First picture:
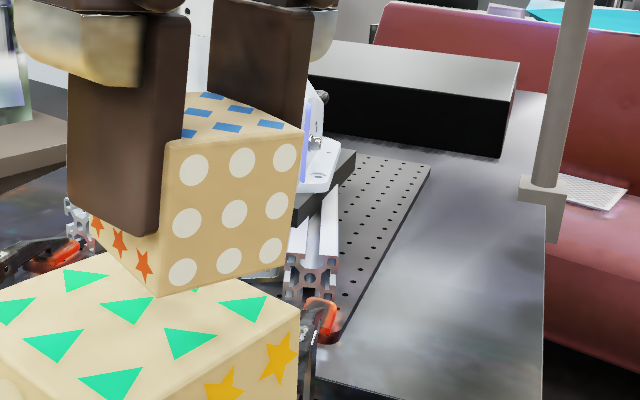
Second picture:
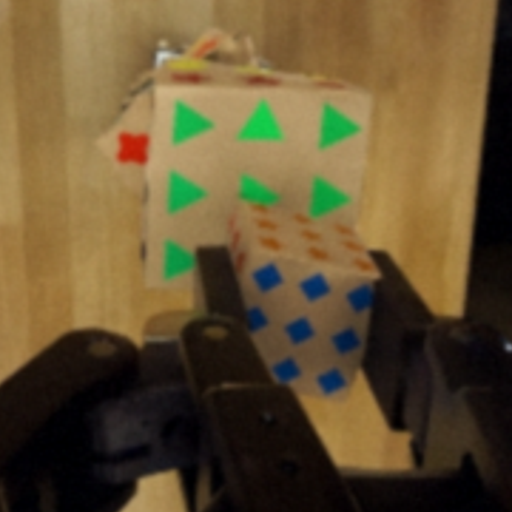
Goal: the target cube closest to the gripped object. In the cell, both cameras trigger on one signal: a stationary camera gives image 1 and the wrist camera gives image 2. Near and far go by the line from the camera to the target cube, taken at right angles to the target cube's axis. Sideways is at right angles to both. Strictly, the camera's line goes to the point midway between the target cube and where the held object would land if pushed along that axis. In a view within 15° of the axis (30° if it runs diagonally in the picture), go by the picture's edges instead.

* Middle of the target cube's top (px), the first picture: (128, 306)
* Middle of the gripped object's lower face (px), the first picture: (186, 250)
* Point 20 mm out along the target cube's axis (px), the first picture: (125, 224)
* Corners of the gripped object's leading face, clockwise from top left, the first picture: (87, 234), (209, 211), (286, 267), (156, 302)
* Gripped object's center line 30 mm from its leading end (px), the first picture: (197, 112)
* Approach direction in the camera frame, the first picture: [-0.07, 0.93, 0.36]
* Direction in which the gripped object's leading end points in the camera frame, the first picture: [-0.15, 0.92, 0.37]
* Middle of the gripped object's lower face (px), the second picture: (277, 268)
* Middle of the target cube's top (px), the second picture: (254, 195)
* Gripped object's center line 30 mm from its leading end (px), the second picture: (300, 329)
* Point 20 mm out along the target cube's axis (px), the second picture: (263, 217)
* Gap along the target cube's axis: 16.6 mm
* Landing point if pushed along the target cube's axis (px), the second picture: (269, 245)
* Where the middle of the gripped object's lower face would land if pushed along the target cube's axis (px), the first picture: (186, 319)

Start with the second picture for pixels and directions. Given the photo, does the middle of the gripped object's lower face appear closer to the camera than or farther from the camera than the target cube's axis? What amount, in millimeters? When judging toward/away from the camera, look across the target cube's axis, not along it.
Farther, 14.2 mm

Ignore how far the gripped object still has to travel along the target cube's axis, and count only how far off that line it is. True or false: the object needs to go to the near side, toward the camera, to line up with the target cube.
True

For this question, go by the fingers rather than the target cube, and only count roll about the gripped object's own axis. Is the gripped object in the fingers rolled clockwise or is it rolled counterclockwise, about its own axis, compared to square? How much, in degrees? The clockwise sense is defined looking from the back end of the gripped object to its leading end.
Clockwise, 13°

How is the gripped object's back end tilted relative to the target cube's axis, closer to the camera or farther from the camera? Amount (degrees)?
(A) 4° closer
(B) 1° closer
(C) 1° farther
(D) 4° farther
D

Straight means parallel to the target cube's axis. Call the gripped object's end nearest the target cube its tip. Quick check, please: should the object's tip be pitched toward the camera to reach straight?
No

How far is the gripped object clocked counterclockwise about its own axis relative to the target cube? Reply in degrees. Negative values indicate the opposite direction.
-12

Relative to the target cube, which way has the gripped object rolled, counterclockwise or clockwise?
Clockwise

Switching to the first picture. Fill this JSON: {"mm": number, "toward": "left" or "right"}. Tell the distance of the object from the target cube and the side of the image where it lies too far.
{"mm": 12.4, "toward": "right"}

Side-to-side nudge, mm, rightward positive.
-12.4 mm
